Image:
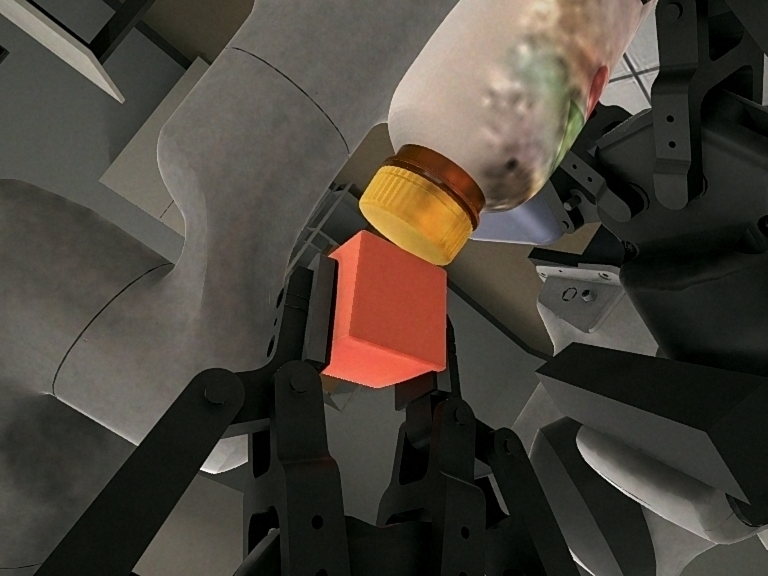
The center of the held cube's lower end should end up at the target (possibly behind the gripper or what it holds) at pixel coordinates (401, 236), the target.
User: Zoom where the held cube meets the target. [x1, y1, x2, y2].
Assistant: [250, 160, 560, 470]
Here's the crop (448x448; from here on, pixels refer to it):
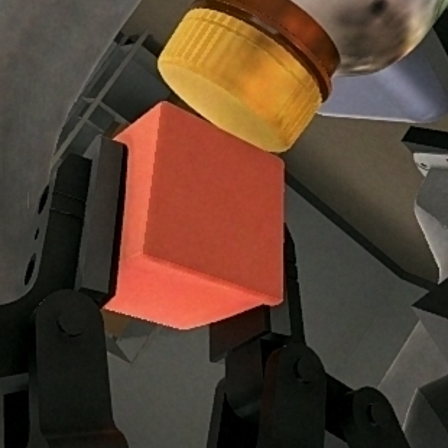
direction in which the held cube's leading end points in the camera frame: [0.08, -0.88, 0.47]
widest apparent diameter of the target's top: 155 px
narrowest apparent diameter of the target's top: 36 px
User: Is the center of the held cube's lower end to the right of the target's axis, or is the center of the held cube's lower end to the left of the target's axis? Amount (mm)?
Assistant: 1 mm left
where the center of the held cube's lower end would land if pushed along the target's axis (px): (216, 109)
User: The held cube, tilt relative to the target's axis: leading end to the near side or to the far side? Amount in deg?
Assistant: 27° to the far side
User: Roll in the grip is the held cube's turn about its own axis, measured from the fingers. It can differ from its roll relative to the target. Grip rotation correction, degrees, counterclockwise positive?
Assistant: +8°
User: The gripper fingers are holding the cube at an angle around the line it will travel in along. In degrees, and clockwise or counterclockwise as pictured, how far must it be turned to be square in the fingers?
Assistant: 8 degrees, counterclockwise
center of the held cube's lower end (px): (181, 159)
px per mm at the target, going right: 4.1
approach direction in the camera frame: [0.57, -0.82, 0.10]
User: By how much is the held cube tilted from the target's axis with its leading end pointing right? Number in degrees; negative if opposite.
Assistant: -25
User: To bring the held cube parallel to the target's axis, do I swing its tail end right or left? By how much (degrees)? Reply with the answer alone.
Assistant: 25° left
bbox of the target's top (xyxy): [155, 61, 284, 155]
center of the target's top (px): (219, 110)
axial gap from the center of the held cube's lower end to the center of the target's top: 15 mm
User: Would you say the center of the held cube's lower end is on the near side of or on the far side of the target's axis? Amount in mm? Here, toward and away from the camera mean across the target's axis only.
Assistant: 0 mm
